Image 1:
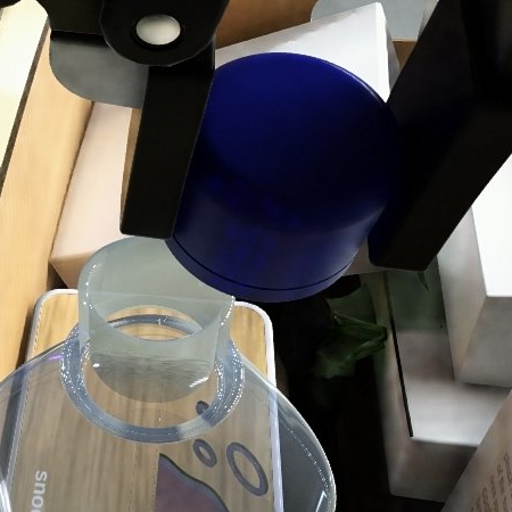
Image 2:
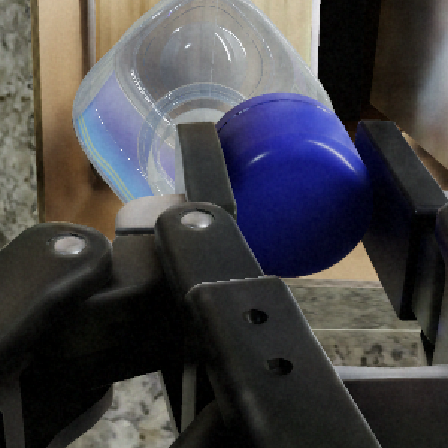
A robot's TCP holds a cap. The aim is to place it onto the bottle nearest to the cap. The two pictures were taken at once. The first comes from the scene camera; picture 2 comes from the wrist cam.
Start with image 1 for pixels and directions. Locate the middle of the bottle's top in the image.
(155, 287)
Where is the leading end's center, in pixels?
(256, 215)
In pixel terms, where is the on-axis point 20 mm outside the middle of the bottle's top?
(161, 197)
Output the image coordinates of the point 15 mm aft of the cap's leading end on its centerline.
(280, 157)
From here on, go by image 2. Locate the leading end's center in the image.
(275, 160)
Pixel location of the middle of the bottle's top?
(204, 170)
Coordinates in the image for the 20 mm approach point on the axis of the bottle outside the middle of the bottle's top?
(204, 195)
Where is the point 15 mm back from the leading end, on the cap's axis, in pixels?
(289, 196)
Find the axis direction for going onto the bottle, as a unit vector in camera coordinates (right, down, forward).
[0.04, -0.20, 0.98]
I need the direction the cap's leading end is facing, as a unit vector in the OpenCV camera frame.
[-0.05, -0.41, 0.91]
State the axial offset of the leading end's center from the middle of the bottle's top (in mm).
12.5
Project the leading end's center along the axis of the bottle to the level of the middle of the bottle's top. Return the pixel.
(271, 147)
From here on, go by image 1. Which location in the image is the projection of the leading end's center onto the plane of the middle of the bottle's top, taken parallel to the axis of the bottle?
(246, 270)
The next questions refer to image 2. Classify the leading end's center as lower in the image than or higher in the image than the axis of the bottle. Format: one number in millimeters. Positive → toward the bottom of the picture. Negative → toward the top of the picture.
-5.3
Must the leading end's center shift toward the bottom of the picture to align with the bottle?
yes
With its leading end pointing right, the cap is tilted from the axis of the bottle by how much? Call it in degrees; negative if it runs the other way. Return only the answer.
-5
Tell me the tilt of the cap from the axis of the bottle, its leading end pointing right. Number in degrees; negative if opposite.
-5
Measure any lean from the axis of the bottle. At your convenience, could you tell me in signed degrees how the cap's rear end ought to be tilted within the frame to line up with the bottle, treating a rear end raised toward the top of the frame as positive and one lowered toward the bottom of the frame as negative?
+13°
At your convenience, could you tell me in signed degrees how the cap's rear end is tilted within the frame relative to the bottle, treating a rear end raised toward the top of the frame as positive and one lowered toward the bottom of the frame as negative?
-13°
